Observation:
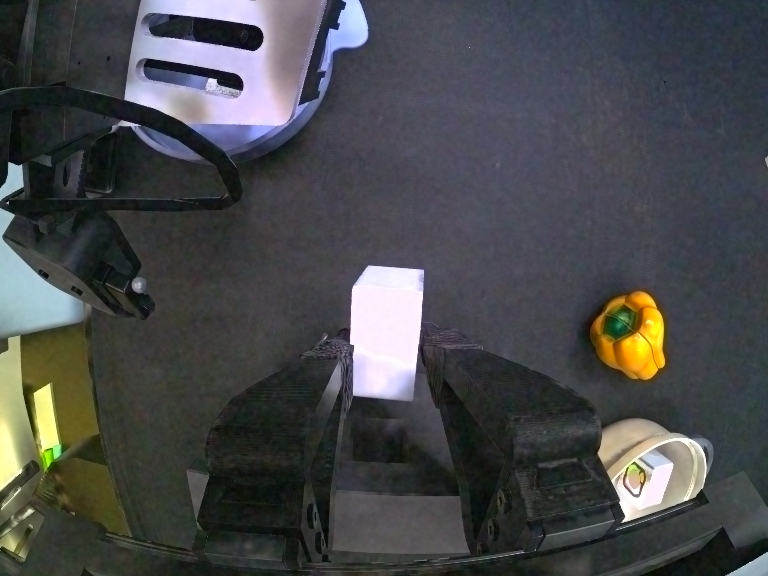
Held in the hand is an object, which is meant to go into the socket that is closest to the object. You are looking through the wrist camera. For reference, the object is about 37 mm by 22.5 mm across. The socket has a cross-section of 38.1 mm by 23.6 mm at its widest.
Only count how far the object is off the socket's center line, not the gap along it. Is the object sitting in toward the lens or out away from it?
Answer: in
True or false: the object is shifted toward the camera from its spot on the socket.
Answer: True
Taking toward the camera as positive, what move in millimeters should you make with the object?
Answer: -2.0 mm
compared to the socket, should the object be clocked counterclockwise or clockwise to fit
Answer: counterclockwise
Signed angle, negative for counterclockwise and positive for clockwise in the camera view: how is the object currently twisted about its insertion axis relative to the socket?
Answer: 5°
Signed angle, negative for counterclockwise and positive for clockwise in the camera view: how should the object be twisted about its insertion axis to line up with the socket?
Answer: -5°
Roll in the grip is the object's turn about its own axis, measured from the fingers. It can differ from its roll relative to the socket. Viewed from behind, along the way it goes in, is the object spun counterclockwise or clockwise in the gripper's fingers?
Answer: clockwise
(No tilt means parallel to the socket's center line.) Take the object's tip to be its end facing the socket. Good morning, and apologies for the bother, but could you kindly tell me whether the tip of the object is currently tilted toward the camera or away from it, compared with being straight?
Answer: Away
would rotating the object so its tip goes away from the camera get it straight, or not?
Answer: no
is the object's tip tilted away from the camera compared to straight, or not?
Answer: yes
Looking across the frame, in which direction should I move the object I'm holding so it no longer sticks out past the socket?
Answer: To the left.
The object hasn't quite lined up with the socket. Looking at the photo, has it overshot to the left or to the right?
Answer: It has overshot to the right.
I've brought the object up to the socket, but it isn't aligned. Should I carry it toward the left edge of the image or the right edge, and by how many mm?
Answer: The left edge, 1.5 mm
